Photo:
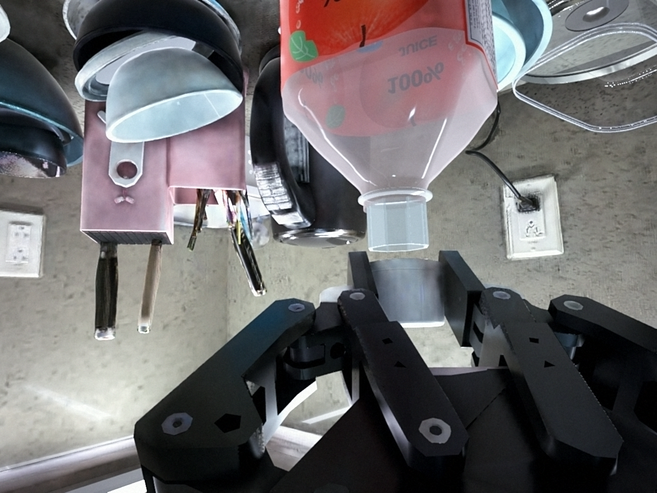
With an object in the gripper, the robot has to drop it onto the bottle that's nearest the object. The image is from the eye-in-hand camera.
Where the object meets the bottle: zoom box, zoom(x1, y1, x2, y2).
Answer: zoom(340, 230, 500, 390)
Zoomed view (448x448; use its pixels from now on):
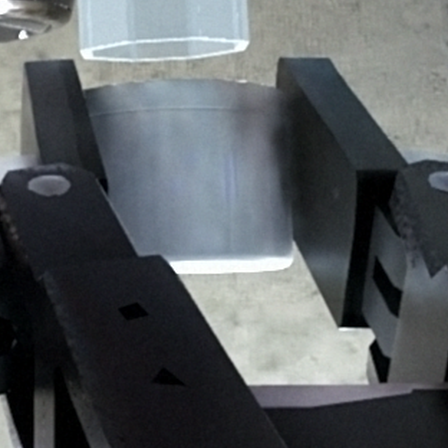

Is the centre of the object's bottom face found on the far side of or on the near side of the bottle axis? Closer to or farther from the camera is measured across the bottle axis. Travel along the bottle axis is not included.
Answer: near side

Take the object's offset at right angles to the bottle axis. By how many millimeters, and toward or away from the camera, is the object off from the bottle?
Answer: 13 mm toward the camera.

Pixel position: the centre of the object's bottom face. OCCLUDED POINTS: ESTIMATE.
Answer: (170, 100)

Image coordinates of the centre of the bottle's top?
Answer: (163, 50)

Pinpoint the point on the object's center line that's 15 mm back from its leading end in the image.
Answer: (175, 205)

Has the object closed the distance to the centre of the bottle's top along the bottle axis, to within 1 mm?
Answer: no

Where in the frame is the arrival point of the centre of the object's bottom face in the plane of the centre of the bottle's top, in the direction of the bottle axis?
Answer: (167, 39)

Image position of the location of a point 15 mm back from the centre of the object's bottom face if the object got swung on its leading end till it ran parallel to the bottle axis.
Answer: (175, 205)
